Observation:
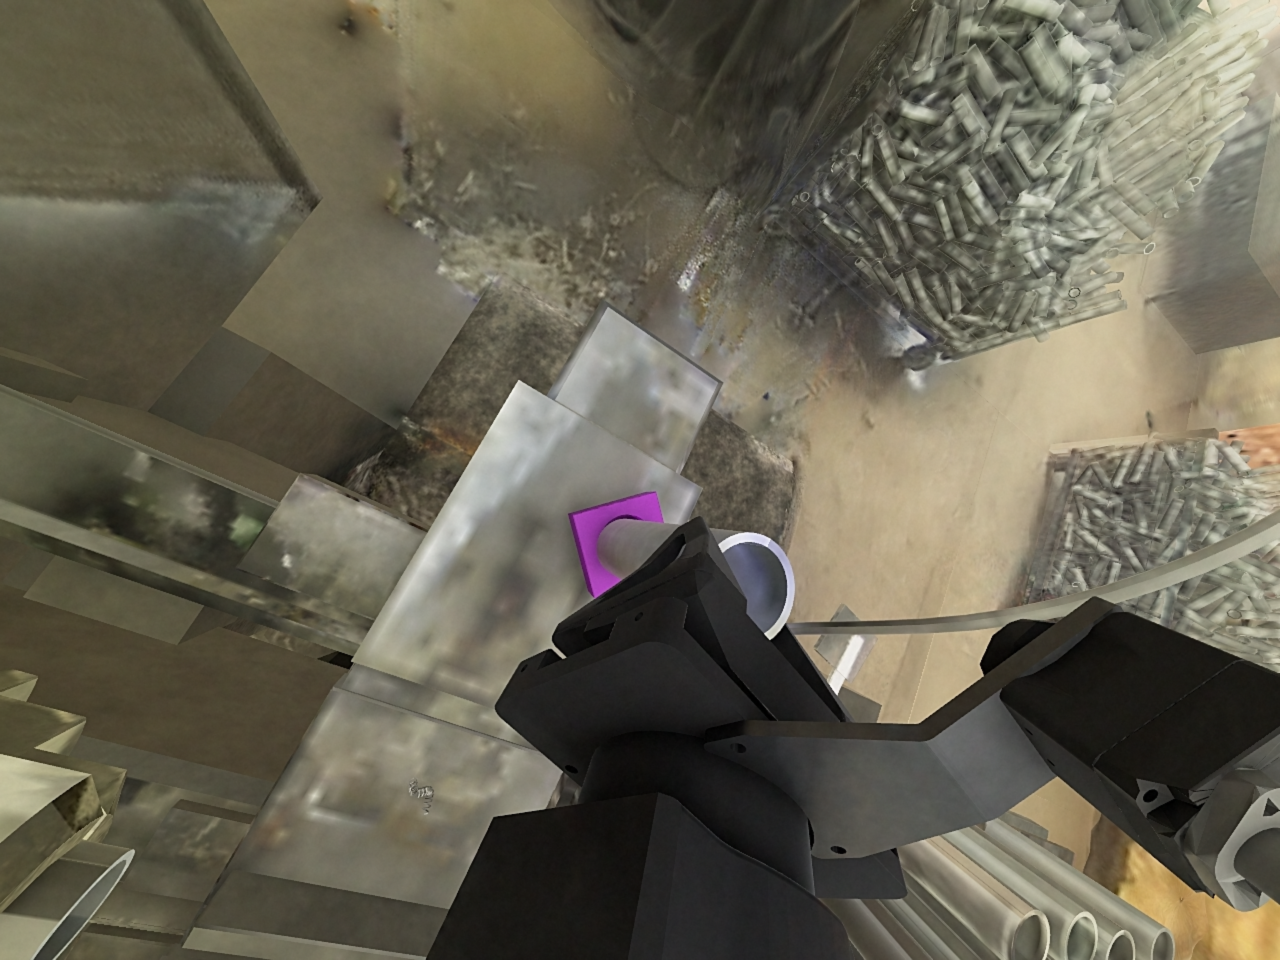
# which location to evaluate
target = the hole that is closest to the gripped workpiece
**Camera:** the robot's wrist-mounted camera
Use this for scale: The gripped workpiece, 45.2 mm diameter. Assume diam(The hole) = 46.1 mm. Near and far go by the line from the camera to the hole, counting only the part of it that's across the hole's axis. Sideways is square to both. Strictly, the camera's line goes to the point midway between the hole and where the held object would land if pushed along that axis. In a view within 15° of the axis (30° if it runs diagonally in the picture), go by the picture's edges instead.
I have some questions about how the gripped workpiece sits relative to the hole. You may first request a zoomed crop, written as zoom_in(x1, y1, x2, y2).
zoom_in(550, 480, 680, 610)
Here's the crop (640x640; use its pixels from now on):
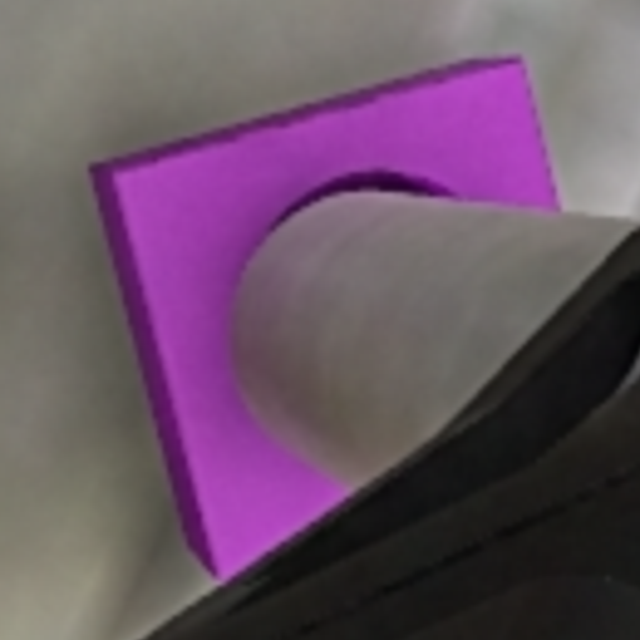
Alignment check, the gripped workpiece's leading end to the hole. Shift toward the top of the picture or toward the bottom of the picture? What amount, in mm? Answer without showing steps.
Up, 3.9 mm
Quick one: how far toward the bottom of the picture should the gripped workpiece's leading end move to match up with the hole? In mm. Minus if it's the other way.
-3.9
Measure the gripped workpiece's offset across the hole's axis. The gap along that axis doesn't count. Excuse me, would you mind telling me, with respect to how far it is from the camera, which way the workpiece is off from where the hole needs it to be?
Too near the camera
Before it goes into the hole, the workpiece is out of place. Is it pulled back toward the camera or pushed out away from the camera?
Pulled back
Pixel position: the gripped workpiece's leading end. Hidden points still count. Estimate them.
[366, 331]
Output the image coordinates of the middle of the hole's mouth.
[379, 310]
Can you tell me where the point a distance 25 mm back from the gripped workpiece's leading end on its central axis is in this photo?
[415, 348]
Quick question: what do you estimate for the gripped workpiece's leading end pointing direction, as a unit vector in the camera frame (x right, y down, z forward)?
[-0.33, 0.06, 0.94]
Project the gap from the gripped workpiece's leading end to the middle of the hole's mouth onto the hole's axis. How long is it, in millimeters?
Hard to tell from this far: roughly 0 to 23 mm. A closer look would help.
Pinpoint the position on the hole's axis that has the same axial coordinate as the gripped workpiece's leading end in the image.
[385, 313]
